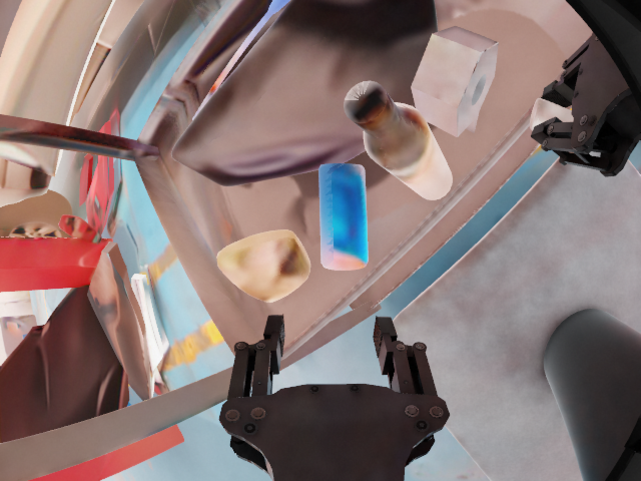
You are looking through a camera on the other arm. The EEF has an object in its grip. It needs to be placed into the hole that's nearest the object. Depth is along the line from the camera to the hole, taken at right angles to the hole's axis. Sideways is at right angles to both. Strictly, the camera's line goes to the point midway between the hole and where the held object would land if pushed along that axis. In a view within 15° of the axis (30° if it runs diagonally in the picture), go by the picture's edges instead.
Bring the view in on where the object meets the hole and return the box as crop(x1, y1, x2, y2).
crop(470, 40, 580, 150)
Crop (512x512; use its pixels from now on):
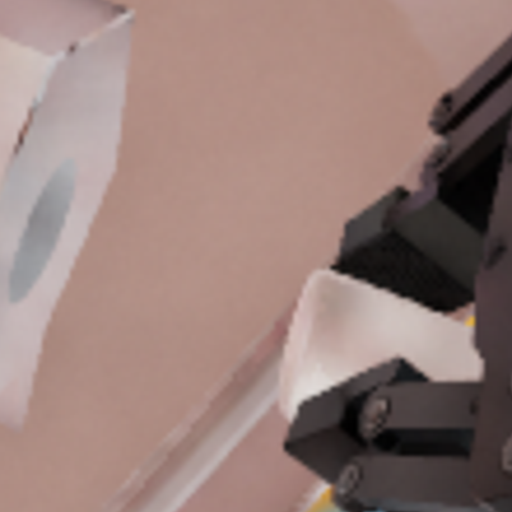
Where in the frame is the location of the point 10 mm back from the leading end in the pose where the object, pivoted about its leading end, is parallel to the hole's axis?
[356, 375]
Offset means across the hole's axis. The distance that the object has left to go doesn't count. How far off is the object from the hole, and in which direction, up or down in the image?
3.7 mm up
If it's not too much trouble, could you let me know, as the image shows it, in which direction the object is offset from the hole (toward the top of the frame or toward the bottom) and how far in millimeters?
Toward the top of the frame, 3.7 mm
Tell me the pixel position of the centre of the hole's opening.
[43, 231]
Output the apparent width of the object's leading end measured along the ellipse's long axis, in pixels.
155 px
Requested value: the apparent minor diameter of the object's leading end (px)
26 px
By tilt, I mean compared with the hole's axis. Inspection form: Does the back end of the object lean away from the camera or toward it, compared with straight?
The back end leans 11.3° away from the camera.
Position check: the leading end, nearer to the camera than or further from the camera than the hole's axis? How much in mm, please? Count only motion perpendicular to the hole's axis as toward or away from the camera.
Unclear from this view: somewhere between 5.0 mm further and 19.0 mm further. A closer look or another angle would help.
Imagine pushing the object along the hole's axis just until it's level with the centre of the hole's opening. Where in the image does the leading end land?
[63, 215]
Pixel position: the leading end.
[298, 340]
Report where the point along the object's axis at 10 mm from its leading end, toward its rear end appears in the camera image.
[358, 364]
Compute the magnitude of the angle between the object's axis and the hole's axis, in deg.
15.0 degrees
